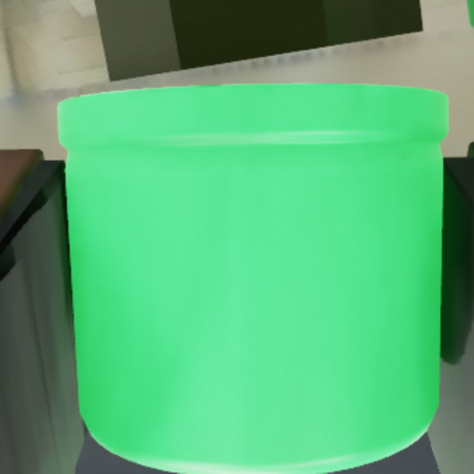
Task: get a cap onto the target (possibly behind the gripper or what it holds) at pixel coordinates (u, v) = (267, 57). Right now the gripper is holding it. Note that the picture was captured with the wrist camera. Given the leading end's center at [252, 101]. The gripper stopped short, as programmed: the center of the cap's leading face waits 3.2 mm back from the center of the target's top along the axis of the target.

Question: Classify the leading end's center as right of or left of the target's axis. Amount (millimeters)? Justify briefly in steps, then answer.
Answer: Leading end at [252, 101], target at [267, 57]
Gap along the axis ≈ 3.2 mm
Pushed straight on, it lands at [246, 60]
Its miss has a component of 21.3 px left
Scale that way ≈ 12.62 px/mm
Offset = 21.3 / 12.62 = 1.7 mm
So: 1.7 mm left
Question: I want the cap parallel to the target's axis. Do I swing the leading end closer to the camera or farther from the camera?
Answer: closer
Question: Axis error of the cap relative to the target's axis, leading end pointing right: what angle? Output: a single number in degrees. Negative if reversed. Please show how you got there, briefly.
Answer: Leading end at [252, 101]
20 mm back along its center line: [257, 348]
If it were straight, that would be at [290, 335]
The difference has a component of 33.1 px left
At about 12.01 px/mm, that's 33.1 / 12.01 = 2.8 mm
Its tail end leans asin(2.8 / 20) = 8° that way, so its leading end points right
So: +8
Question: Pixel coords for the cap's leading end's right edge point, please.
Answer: [443, 97]
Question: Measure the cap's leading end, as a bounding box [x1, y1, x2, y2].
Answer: [57, 82, 448, 113]
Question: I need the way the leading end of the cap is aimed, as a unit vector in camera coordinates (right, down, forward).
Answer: [-0.02, -1.00, -0.05]
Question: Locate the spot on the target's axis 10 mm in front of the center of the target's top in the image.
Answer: [286, 180]
